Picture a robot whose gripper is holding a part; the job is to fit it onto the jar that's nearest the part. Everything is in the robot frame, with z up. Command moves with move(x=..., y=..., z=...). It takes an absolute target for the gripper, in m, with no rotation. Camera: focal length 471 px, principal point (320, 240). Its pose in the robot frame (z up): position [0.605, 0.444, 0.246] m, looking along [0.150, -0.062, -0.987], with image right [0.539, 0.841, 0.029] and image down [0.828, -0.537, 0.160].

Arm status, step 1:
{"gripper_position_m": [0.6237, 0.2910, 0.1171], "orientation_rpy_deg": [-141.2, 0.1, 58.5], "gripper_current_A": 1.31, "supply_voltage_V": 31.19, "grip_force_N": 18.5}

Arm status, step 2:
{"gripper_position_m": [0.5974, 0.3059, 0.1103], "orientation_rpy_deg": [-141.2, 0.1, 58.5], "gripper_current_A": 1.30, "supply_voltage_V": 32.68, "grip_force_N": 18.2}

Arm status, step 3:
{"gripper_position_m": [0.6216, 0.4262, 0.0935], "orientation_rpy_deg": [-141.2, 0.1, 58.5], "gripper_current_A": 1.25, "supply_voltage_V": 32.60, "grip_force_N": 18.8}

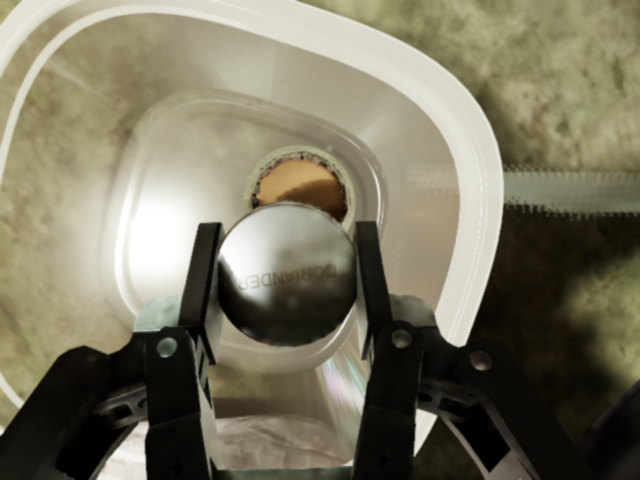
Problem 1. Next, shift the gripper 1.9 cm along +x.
move(x=0.6406, y=0.4262, z=0.0935)
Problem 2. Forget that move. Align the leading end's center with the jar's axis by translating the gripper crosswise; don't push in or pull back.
move(x=0.6068, y=0.4399, z=0.0935)
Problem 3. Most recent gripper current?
1.25 A
